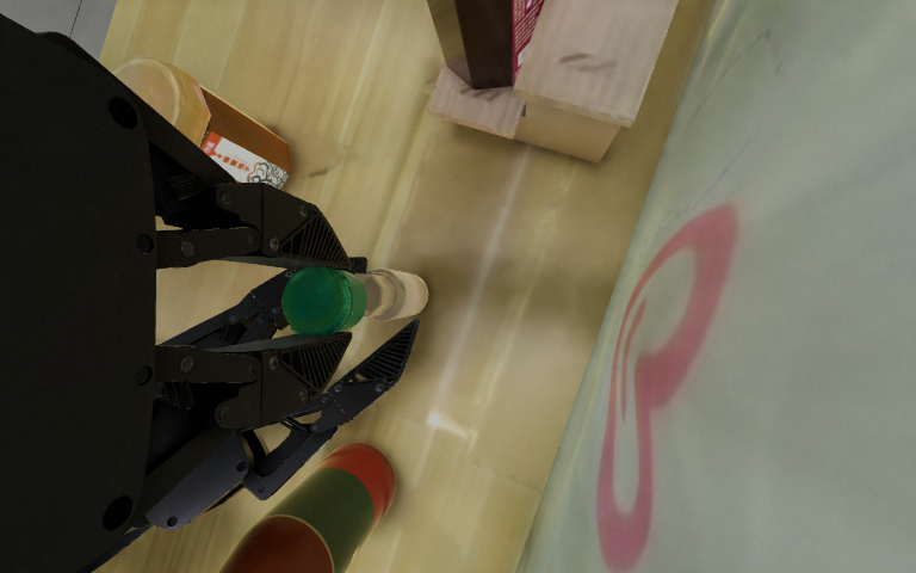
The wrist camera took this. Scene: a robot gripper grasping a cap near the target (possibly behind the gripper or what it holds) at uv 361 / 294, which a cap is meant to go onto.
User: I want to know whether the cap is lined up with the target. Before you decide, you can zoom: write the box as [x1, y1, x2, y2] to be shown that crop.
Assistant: [300, 240, 420, 360]
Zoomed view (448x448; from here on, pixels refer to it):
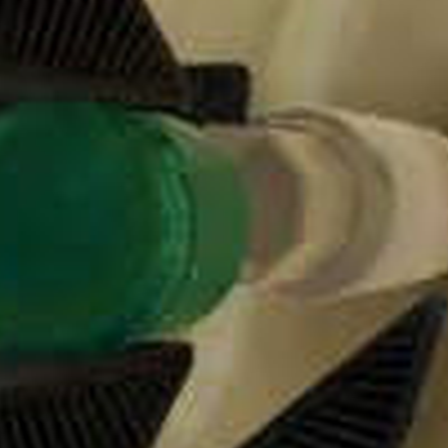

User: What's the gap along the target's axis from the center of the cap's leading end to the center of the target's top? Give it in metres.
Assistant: 0.0255 m

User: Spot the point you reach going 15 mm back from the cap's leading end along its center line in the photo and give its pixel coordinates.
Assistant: [92, 227]

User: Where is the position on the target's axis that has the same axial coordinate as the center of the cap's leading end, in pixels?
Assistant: [157, 204]

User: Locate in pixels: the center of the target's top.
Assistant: [230, 204]

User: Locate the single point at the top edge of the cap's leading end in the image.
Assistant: [142, 112]

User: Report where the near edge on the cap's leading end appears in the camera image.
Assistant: [252, 224]

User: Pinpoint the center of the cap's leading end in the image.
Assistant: [143, 225]

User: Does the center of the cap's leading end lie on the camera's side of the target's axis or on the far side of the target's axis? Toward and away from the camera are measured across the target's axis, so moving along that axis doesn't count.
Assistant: Far side

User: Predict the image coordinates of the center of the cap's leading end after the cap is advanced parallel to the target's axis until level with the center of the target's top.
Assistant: [216, 223]

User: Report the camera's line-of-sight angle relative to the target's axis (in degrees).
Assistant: 24

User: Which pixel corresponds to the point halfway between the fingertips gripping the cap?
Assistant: [104, 227]
